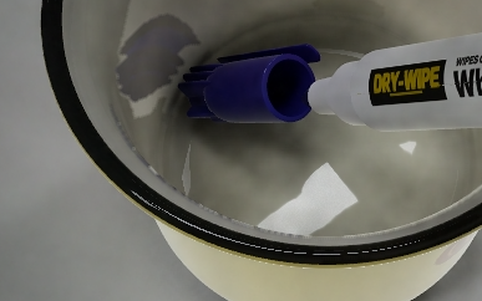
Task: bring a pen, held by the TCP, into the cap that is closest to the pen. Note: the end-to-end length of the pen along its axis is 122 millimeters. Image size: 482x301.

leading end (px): x=303, y=98
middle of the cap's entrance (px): x=290, y=88
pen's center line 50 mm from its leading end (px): x=462, y=82
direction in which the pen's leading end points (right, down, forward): [-0.61, 0.00, 0.80]
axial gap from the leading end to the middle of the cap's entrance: 11.5 mm
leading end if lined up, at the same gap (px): x=322, y=85
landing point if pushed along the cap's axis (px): x=272, y=101
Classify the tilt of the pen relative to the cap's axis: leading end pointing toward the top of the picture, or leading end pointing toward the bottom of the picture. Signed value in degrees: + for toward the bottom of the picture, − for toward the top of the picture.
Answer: 1
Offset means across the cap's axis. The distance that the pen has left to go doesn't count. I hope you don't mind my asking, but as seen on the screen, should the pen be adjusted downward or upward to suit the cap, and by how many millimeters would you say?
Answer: Upward, 2.6 mm
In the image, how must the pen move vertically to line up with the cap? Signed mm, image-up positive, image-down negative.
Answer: +2.6 mm
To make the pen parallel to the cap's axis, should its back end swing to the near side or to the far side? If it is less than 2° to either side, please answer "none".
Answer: far side
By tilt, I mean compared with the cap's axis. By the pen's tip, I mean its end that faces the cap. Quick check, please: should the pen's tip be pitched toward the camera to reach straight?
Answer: Yes
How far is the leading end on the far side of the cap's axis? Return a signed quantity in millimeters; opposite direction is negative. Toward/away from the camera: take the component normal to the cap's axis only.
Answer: -5.5
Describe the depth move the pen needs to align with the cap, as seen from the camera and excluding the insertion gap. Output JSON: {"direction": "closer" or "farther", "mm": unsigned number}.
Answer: {"direction": "farther", "mm": 5.5}
